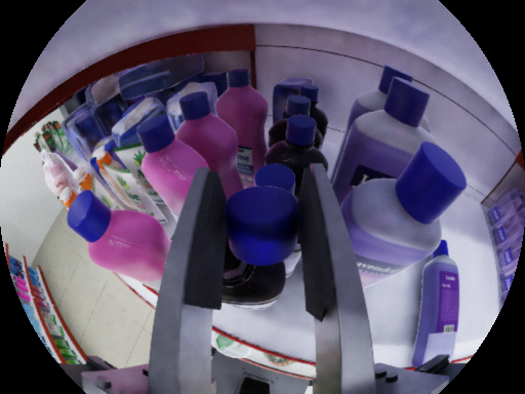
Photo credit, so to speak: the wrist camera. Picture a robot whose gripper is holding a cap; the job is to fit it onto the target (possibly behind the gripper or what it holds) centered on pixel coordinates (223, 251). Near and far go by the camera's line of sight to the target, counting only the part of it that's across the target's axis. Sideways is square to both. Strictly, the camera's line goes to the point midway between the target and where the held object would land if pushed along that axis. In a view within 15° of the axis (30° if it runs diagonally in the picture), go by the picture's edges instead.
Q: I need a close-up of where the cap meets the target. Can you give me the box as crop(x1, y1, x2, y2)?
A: crop(150, 130, 350, 330)
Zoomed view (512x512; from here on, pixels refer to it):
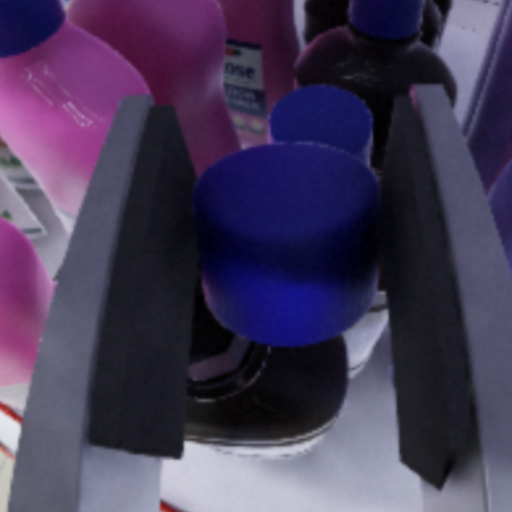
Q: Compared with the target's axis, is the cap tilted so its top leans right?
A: Yes
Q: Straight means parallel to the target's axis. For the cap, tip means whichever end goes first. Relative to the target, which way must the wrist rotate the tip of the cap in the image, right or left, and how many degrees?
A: Right, 6.9 degrees
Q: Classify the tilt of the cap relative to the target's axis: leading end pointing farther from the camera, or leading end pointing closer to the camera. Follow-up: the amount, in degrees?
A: 21.9° closer
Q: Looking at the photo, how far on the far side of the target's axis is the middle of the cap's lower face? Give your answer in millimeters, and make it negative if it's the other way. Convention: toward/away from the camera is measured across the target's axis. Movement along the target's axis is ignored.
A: -7.9
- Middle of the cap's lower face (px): (290, 280)
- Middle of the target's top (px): (189, 310)
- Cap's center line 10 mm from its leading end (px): (288, 231)
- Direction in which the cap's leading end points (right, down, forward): [0.04, 0.87, 0.49]
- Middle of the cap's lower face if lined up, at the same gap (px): (168, 275)
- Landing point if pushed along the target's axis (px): (292, 315)
